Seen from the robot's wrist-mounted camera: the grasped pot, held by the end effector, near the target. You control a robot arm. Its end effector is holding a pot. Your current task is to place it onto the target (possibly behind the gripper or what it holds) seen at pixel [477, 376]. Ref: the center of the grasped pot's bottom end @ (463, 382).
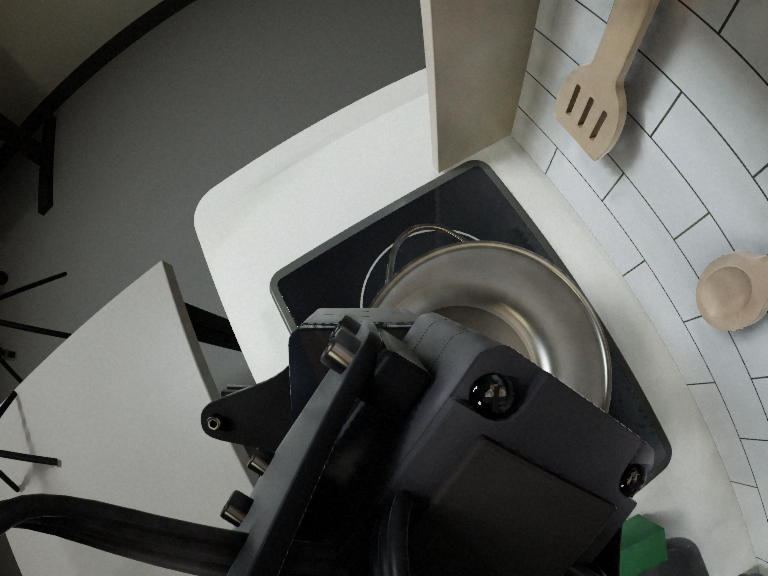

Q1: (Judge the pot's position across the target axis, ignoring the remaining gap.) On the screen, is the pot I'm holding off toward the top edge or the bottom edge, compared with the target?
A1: bottom
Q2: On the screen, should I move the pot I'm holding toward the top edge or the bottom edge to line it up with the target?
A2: top
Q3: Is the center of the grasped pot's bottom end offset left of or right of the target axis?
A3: left
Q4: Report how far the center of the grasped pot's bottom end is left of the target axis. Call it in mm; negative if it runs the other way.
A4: 12.0
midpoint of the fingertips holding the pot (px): (359, 375)
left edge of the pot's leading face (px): (373, 382)
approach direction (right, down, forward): [0.14, 0.26, 0.96]
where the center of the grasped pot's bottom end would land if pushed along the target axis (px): (459, 383)
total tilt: 12°
